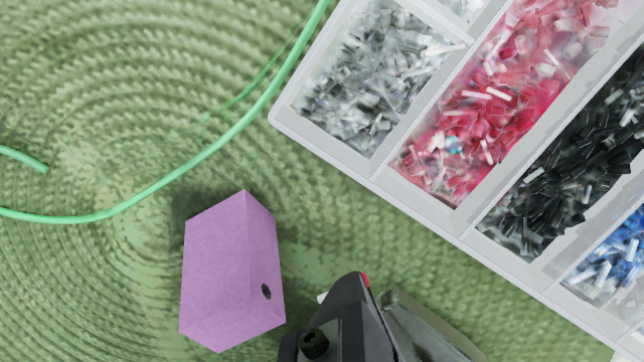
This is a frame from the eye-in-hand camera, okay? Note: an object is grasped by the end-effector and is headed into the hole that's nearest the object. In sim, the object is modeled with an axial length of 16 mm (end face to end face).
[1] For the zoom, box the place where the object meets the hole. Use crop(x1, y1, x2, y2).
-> crop(240, 202, 400, 362)
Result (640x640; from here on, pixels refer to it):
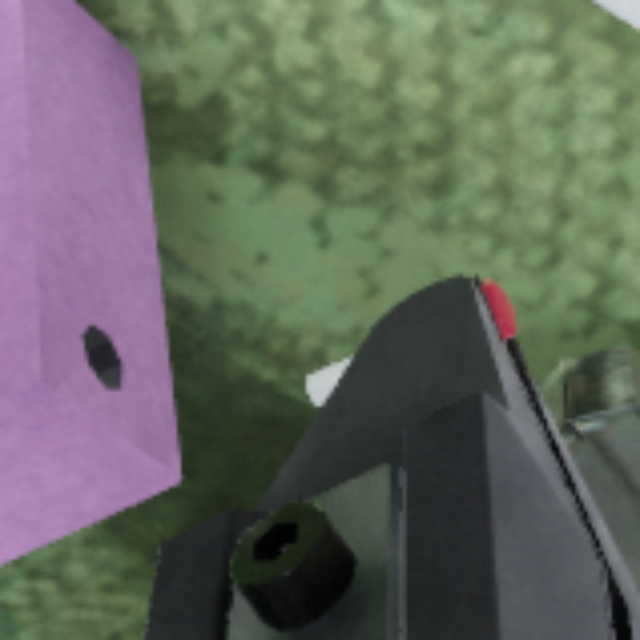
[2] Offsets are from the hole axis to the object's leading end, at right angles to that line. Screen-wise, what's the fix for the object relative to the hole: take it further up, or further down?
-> Take it further up on the screen.
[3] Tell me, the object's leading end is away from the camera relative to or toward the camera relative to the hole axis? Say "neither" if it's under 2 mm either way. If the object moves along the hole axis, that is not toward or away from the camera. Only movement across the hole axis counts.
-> Toward
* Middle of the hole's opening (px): (103, 357)
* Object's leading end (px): (312, 392)
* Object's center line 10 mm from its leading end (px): (434, 337)
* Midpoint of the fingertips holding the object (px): (463, 294)
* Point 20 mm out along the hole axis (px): (319, 253)
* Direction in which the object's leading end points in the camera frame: [-0.85, 0.45, 0.27]
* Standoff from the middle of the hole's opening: 19 mm
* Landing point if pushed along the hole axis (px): (92, 493)
